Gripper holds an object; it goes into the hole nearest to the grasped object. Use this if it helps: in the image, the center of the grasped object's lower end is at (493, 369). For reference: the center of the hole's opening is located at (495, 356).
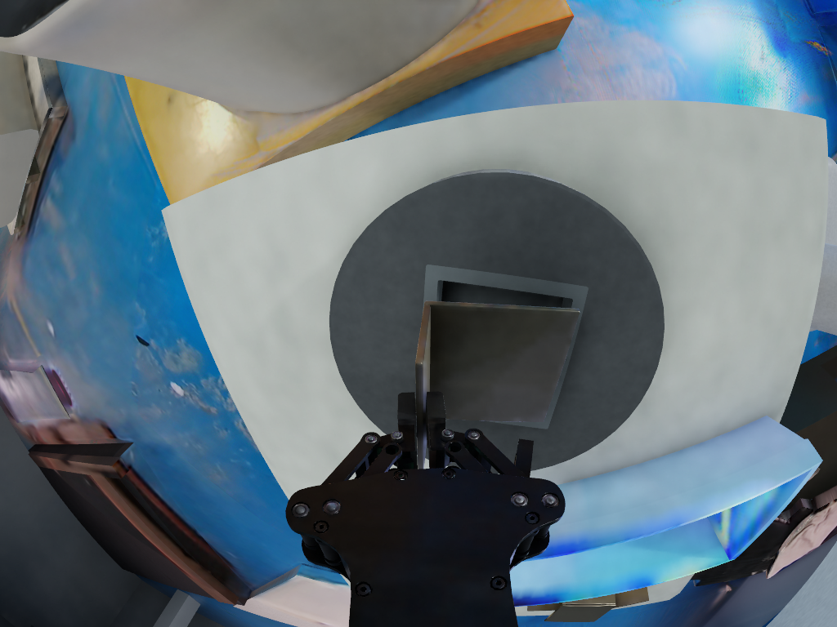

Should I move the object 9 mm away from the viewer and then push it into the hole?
Not yet. Tilt the object's back end 6° to the left and 12° toward the viewer, pivoting on its leading end. Turn it 2° clockwise, as seen from its back end. Then make that move, and slide it straight in.

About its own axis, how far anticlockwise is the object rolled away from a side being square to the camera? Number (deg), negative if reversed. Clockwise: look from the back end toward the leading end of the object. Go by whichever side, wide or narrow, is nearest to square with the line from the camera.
-10

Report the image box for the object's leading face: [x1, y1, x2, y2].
[424, 299, 579, 419]

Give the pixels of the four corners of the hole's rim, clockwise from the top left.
(437, 279), (573, 298), (540, 419), (427, 402)

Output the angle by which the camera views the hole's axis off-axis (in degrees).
31°

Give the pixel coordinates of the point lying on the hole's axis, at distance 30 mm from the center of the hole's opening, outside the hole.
(493, 386)

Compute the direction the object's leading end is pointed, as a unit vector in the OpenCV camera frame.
[0.10, -0.59, 0.80]

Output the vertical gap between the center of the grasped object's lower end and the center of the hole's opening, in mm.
28 mm

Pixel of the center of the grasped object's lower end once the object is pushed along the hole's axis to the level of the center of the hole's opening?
(495, 342)
